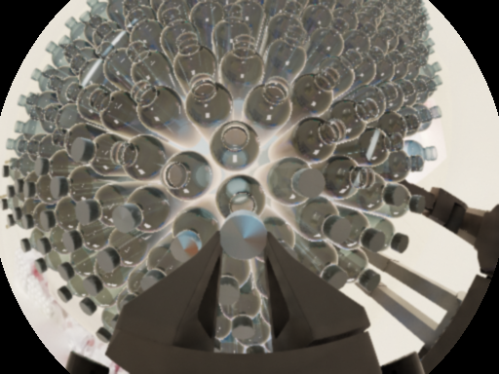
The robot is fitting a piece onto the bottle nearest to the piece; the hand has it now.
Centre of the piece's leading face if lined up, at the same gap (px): x=246, y=219
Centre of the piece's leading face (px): x=243, y=230
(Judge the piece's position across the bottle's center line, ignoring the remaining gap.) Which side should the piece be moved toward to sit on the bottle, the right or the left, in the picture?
right
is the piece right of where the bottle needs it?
no
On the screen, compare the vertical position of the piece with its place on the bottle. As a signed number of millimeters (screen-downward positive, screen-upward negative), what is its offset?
+8 mm
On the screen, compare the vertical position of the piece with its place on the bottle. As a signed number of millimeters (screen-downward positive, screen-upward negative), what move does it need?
-8 mm
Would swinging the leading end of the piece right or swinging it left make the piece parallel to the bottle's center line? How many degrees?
Left, 3°
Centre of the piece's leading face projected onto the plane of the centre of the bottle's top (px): x=240, y=216
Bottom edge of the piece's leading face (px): x=243, y=249
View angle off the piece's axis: 16°
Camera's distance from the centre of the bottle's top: 15.8 cm
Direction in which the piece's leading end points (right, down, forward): [-0.03, -0.04, 1.00]
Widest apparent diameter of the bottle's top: 28 px
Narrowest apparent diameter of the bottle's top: 27 px
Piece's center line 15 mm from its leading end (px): x=243, y=237
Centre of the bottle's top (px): x=243, y=208
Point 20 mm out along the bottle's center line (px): x=244, y=212
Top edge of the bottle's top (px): x=243, y=194
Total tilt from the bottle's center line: 3°
